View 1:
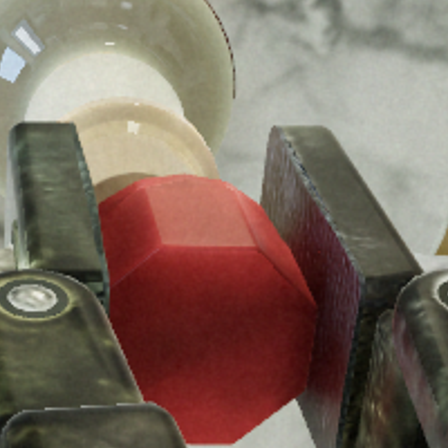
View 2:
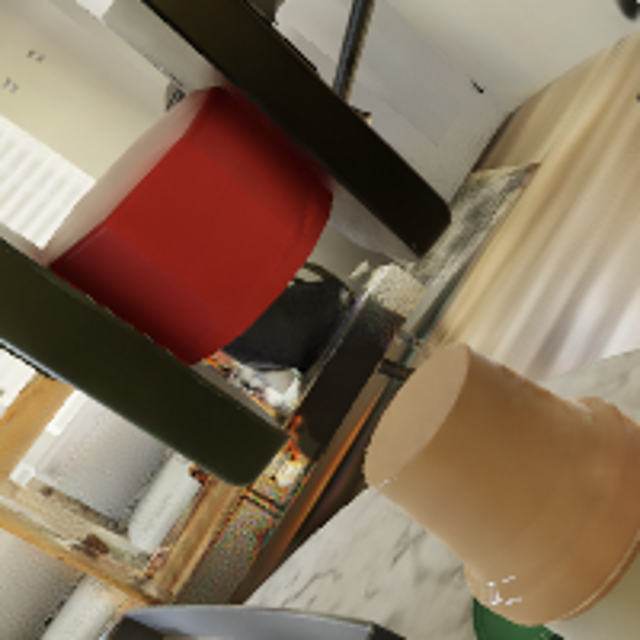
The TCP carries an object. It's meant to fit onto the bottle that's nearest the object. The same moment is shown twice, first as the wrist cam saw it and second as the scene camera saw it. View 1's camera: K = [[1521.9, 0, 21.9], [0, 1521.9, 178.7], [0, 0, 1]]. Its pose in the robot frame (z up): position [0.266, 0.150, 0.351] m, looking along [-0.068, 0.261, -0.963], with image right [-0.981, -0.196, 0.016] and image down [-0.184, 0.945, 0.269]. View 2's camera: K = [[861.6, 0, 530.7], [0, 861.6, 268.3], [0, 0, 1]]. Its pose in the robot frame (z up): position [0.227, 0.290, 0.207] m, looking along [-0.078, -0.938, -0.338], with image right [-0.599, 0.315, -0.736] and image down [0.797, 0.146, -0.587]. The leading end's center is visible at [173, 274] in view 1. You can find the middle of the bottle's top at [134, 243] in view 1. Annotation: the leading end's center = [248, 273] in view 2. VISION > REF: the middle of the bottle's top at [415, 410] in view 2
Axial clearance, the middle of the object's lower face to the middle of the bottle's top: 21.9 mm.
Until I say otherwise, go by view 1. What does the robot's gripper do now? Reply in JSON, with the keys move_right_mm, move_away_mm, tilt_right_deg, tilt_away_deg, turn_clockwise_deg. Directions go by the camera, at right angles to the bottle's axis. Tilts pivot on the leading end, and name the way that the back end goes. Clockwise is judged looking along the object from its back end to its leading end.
{"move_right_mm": -3.2, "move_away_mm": 2.8, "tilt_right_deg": 0, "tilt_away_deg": -12, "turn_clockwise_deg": 0}
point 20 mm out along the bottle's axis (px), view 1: [150, 300]
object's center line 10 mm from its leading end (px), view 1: [189, 324]
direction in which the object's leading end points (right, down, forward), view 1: [-0.07, -0.45, 0.89]
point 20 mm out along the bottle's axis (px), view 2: [256, 302]
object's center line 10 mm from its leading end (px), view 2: [168, 208]
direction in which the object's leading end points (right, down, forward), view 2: [0.61, 0.62, 0.49]
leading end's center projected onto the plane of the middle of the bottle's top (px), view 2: [416, 389]
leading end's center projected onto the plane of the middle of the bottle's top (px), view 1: [152, 214]
